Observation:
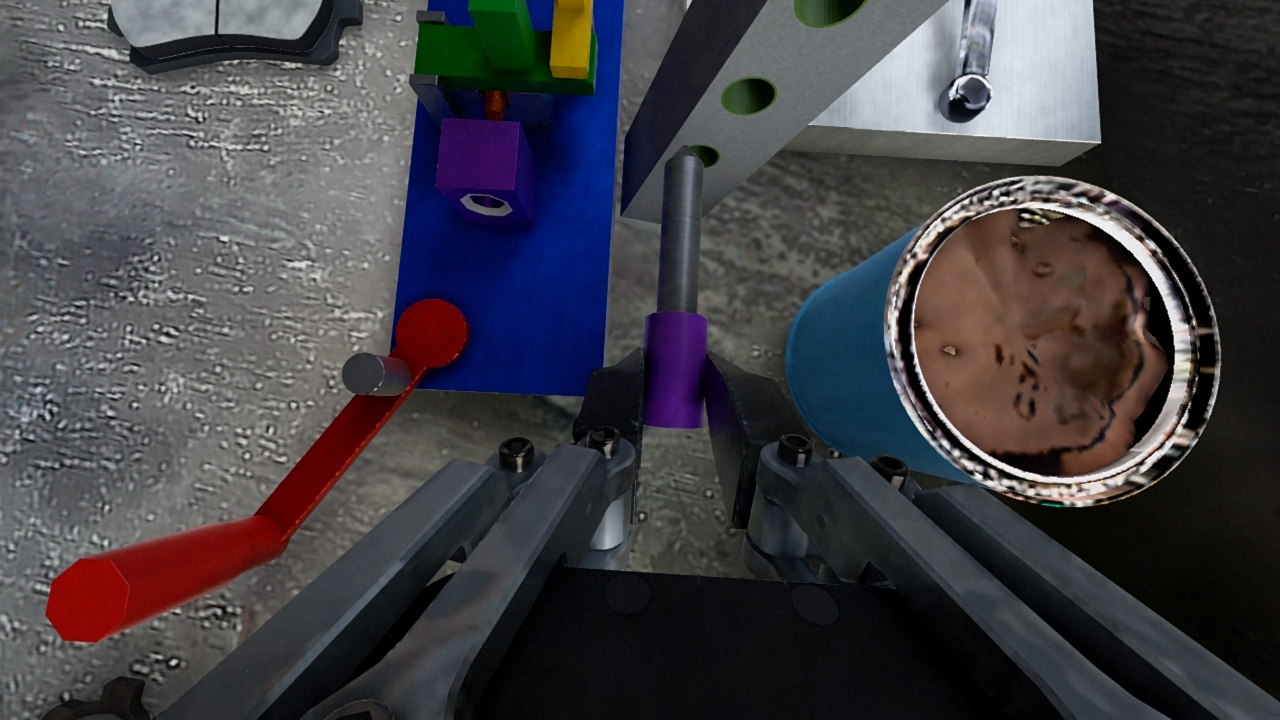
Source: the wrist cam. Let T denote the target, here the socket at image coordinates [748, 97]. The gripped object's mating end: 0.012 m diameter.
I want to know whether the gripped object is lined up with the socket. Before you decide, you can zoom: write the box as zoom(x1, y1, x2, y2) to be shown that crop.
zoom(560, 50, 820, 310)
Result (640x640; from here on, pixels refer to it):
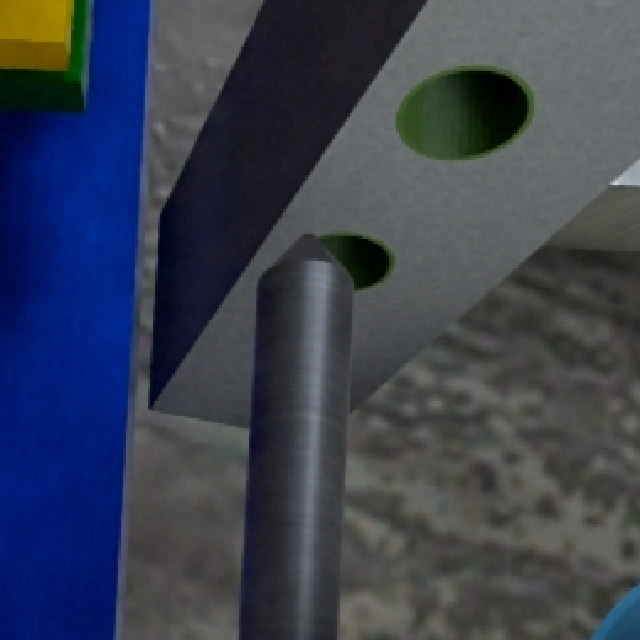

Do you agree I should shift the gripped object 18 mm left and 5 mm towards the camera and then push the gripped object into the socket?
No. That move goes the wrong way. Shift the gripped object 18 mm right and 5 mm towards the camera. Then push it straight in.
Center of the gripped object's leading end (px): (308, 237)
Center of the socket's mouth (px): (464, 116)
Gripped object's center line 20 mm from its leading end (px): (300, 392)
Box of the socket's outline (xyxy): [401, 70, 528, 157]
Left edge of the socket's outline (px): (401, 119)
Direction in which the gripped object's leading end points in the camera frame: [0.06, -0.99, 0.09]
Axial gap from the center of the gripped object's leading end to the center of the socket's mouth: 11 mm
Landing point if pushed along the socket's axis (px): (311, 152)
